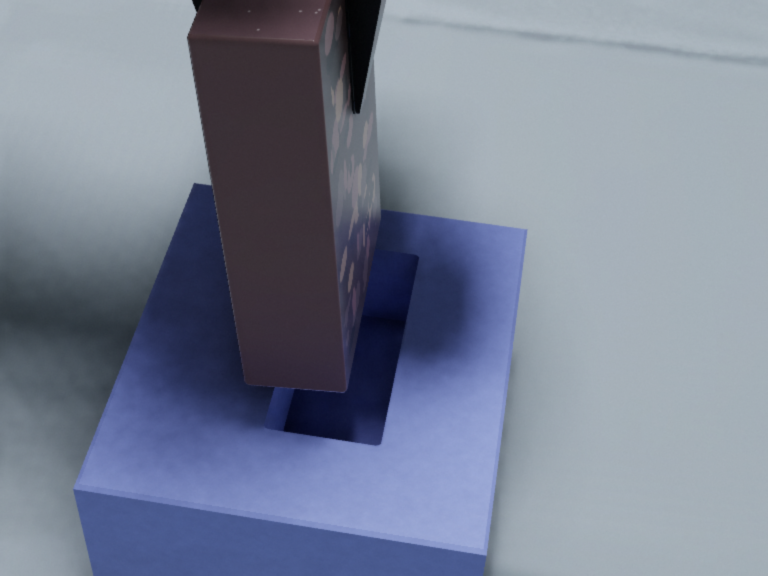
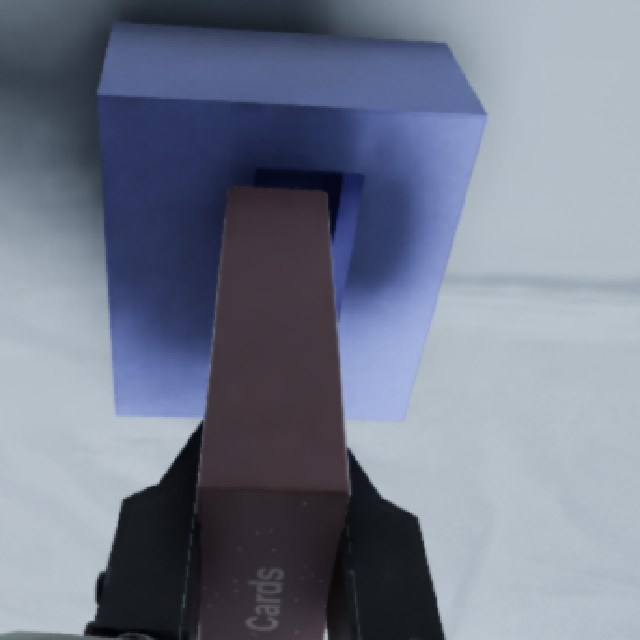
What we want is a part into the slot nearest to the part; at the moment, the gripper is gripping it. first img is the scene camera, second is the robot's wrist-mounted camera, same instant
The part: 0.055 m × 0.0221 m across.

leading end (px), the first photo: (316, 297)
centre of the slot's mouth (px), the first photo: (346, 336)
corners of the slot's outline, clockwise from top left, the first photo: (316, 240), (419, 255), (380, 446), (262, 428)
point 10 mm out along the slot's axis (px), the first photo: (346, 306)
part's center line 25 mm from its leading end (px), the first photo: (308, 215)
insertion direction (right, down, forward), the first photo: [-0.04, 0.69, 0.73]
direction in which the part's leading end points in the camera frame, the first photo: [0.03, 0.70, 0.72]
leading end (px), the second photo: (270, 289)
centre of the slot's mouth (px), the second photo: (296, 276)
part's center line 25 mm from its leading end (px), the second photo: (269, 354)
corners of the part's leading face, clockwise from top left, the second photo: (228, 184), (327, 189), (306, 376), (223, 372)
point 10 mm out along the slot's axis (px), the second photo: (299, 299)
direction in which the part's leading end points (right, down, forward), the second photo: [0.03, -0.68, 0.73]
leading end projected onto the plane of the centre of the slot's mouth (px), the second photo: (268, 268)
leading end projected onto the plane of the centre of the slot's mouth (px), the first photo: (316, 324)
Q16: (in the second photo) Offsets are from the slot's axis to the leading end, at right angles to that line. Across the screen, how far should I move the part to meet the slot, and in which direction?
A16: 7 mm to the right
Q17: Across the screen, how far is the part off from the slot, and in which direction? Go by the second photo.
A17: 7 mm to the left
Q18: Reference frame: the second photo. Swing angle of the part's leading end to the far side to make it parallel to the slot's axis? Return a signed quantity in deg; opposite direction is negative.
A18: -1
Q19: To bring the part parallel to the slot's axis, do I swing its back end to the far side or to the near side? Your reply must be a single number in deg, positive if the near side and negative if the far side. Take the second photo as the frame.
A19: -1
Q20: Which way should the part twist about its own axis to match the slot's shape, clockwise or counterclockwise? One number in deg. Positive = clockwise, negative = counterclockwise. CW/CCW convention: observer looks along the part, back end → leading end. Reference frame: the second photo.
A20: 2
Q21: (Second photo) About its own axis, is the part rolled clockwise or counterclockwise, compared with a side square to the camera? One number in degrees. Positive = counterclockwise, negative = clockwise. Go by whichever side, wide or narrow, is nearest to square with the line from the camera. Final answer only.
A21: -2
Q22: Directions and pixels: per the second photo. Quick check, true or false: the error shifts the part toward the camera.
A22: True
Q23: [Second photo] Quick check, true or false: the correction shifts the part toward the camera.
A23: False
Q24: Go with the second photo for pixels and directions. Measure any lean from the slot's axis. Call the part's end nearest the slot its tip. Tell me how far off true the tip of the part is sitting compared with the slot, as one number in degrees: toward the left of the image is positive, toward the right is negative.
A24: -4°
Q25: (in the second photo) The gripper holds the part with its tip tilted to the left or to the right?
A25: The tip is tilted to the right.
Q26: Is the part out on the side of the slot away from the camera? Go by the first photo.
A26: Yes
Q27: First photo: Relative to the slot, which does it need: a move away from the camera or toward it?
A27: toward
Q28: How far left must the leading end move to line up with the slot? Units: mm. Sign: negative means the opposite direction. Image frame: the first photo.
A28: -7
